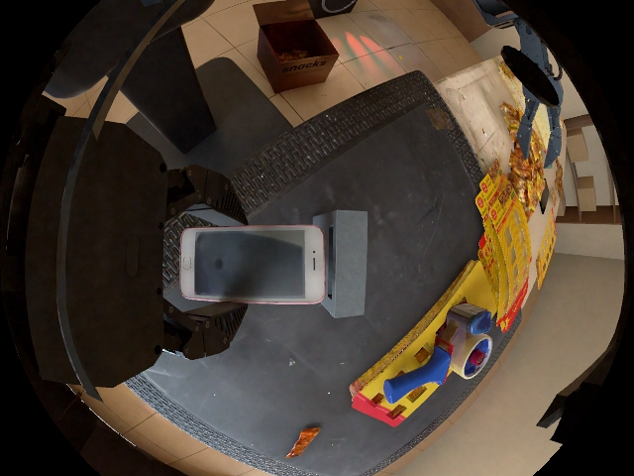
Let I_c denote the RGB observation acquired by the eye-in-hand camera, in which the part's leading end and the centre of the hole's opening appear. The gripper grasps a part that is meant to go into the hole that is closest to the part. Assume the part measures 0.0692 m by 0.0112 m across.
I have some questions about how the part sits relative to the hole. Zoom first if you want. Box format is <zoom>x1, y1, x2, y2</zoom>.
<zoom>90, 130, 390, 430</zoom>
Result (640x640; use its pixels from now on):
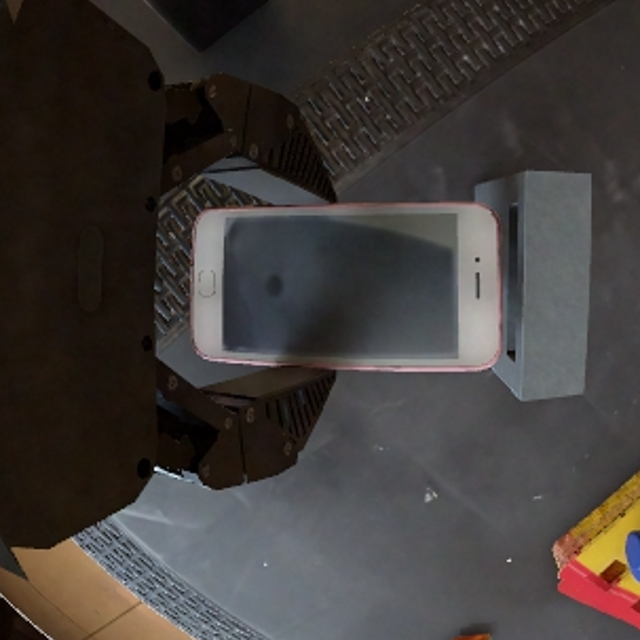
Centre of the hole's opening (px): [512, 283]
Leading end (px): [501, 285]
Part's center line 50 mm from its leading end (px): [381, 286]
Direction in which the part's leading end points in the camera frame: [1.00, -0.01, 0.05]
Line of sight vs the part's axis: 85°
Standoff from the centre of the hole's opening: 9.5 mm
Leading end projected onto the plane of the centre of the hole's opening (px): [523, 285]
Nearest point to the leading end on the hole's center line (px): [492, 284]
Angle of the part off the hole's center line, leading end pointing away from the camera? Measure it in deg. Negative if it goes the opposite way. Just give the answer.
-12
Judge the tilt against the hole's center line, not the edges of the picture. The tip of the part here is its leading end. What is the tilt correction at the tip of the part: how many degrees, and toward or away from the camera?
12° away from the camera
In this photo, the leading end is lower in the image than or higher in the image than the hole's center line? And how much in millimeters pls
Lower, 0.8 mm
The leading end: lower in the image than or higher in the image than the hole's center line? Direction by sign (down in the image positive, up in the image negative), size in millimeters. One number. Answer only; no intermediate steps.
+0.8
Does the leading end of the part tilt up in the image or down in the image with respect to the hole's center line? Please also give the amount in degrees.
0°
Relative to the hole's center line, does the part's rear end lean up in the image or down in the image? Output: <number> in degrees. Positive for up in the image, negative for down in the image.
0
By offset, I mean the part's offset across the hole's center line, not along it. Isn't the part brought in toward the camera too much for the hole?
Yes
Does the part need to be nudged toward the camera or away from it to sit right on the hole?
Away from it
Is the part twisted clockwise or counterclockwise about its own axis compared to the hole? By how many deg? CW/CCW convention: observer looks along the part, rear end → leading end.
Counterclockwise, 10°
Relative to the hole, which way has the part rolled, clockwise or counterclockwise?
Counterclockwise
